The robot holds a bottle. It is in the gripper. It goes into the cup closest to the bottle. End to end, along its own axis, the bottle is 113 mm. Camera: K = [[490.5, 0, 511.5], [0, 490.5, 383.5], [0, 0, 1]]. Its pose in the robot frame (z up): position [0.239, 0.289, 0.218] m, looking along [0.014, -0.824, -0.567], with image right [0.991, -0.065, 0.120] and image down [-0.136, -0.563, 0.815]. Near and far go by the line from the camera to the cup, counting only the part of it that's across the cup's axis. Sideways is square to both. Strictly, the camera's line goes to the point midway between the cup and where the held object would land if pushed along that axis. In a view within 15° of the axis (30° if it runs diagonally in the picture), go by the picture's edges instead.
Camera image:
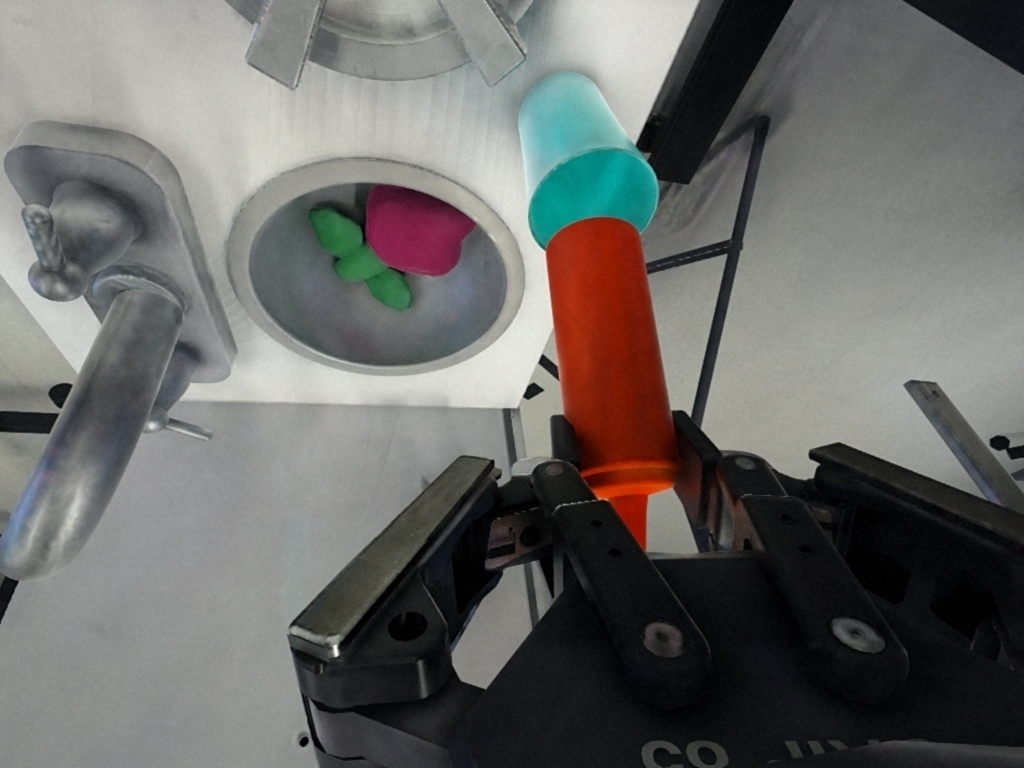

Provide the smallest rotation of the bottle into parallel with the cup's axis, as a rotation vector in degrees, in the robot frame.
[-14, 4, 0]
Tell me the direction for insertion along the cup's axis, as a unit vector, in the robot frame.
[0.00, 0.00, -1.00]
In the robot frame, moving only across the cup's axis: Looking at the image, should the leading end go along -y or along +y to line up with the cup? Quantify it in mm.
10.5 mm +y
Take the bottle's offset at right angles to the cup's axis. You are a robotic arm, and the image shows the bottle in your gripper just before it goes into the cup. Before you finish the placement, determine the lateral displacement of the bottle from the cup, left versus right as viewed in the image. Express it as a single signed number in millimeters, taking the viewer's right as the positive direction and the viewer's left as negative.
-4.4 mm
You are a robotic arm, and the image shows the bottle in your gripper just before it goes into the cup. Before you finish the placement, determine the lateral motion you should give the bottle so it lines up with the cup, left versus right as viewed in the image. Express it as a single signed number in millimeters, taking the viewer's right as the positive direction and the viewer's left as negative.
+4.4 mm
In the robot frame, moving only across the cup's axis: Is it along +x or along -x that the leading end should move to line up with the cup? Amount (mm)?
1.1 mm +x
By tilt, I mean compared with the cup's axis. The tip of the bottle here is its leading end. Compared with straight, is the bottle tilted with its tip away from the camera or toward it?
It's tilted with its tip toward the camera.
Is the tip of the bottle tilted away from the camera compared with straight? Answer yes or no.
no
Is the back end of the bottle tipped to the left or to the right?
left
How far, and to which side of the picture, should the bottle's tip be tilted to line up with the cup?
8° to the left
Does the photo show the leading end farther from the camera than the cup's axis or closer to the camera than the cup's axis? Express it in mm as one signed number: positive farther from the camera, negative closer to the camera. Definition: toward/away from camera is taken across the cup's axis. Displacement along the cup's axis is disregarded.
+9.6
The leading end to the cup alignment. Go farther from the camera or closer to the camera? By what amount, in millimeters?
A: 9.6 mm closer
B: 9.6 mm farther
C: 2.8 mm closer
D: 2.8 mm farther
A
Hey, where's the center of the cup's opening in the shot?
(593, 211)
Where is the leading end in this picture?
(592, 246)
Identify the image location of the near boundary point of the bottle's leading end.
(580, 217)
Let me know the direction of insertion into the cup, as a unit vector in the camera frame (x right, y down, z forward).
[-0.12, -0.81, 0.57]
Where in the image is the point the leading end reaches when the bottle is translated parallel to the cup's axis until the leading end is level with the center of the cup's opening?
(588, 234)
